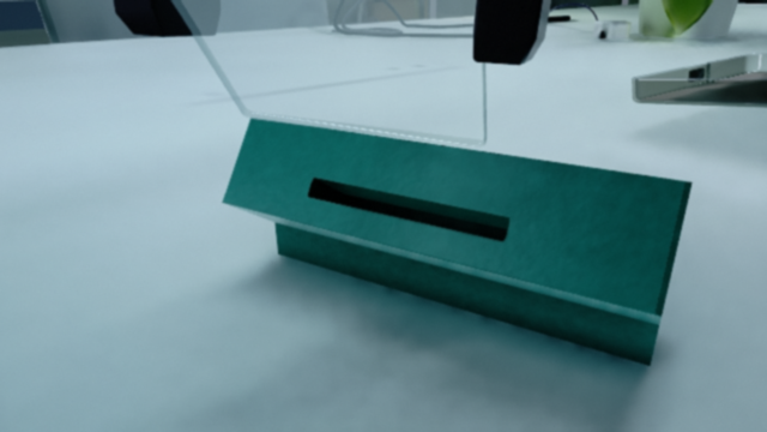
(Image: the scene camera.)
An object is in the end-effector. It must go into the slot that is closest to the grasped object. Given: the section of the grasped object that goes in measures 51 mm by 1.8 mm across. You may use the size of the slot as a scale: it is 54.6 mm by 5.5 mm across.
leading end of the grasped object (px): [358, 129]
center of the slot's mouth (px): [398, 206]
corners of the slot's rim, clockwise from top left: [313, 177], [511, 217], [504, 241], [306, 196]
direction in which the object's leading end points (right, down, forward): [0.18, 0.47, 0.86]
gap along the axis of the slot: 28 mm
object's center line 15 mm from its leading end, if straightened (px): [317, 96]
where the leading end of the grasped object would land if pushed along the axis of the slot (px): [412, 172]

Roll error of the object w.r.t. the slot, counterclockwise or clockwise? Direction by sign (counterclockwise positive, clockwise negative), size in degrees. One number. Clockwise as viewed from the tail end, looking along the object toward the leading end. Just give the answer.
+7

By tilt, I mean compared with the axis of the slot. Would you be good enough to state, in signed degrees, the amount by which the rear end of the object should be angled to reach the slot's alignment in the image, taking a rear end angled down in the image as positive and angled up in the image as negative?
+13°

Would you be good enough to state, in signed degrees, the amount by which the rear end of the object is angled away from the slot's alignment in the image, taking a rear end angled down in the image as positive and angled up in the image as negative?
-13°

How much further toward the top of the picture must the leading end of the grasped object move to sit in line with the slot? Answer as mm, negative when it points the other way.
-8

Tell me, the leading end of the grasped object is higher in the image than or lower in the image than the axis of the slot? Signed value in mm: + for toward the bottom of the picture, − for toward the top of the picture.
-8

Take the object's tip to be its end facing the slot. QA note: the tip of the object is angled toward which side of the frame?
Left

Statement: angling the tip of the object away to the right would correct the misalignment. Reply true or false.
true
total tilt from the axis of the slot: 20°
